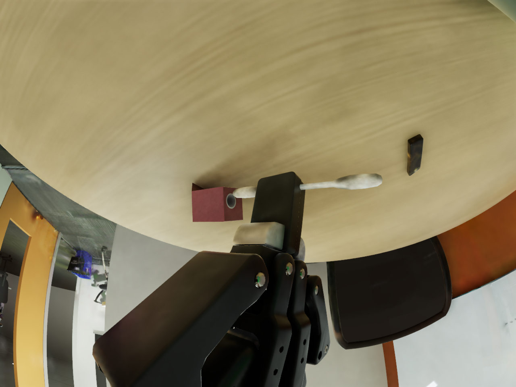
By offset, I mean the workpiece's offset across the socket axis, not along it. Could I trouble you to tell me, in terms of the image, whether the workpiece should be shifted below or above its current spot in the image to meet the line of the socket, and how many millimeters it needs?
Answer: Below, 4.2 mm
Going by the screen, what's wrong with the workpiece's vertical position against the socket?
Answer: It's high
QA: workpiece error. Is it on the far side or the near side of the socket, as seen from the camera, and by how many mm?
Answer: Near side, 2.5 mm
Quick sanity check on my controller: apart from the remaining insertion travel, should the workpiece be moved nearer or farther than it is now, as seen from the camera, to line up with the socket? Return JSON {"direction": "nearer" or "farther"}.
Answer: {"direction": "farther"}
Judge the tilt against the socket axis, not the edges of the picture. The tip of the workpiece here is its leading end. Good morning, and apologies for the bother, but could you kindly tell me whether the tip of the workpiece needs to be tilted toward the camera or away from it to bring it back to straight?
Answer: Toward
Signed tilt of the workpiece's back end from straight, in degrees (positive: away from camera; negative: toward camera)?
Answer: -6°
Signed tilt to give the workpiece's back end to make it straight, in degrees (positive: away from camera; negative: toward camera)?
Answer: +6°
